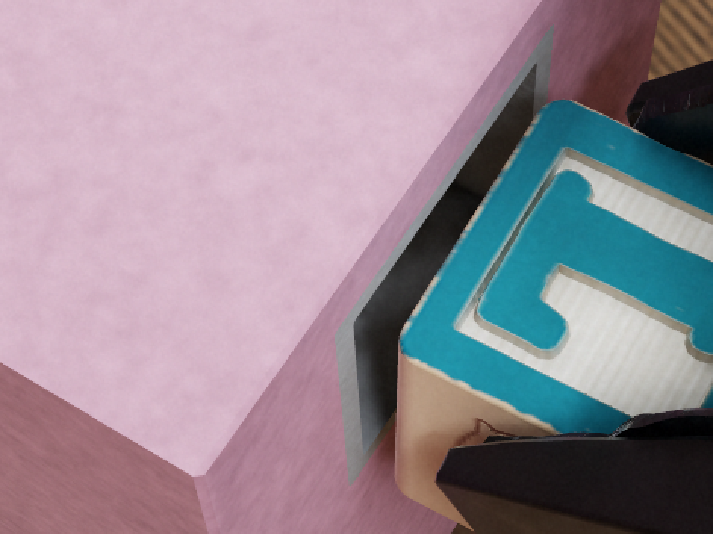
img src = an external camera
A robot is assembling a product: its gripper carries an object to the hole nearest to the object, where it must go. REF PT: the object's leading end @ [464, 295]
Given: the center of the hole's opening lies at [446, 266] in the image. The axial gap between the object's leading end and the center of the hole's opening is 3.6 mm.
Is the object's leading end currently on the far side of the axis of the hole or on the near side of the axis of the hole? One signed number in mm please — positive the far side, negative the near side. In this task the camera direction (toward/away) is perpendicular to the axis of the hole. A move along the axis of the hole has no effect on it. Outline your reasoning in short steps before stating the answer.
Leading end at [464, 295], hole at [446, 266]
Gap along the axis ≈ 3.6 mm
Pushed straight in, it lands at [432, 277]
Its miss has a component of 7.5 px to the near side
Scale that way ≈ 2.5 px/mm
Offset = 7.5 / 2.5 = 3.0 mm
So: -3.0
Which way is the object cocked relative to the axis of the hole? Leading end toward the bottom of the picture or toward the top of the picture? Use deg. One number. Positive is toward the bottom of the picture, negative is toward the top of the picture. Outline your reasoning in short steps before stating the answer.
Leading end at [464, 295]
20 mm back along its center line: [656, 389]
If it were straight, that would be at [651, 397]
The difference has a component of 9.8 px toward the top of the picture
At about 10.92 px/mm, that's 9.8 / 10.92 = 0.9 mm
Its back end leans asin(0.9 / 20) = 3° that way, so its leading end points toward the bottom of the picture
So: 3
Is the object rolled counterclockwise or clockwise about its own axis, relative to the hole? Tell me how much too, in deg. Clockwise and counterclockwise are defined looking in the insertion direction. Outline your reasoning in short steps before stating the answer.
Across its leading end, its midline runs from [387, 420] to [538, 176]
Matched to the hole, that would run from [387, 422] to [538, 173]
So it's rolled about 2° clockwise
So: 2 deg clockwise
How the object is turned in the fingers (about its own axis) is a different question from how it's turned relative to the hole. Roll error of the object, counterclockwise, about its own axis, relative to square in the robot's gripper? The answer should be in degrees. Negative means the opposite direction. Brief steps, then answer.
Across its leading end, its midline runs from [387, 420] to [538, 176]
Square in the fingers, that would run from [387, 422] to [538, 173]
So it's rolled about 2° clockwise
So: -2
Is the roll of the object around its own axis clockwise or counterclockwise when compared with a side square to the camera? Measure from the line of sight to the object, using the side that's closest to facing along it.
Clockwise
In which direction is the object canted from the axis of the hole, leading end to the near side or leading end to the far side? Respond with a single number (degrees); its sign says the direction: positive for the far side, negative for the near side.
-2
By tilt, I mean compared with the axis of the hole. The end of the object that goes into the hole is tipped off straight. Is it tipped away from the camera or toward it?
toward
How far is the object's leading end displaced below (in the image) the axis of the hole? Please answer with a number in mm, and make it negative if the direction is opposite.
1.5
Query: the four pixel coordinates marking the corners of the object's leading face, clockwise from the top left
[549, 90], [527, 252], [385, 484], [388, 346]
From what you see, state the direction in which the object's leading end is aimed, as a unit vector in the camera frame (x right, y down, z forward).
[-0.87, -0.44, 0.22]
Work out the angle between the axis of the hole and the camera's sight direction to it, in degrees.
76
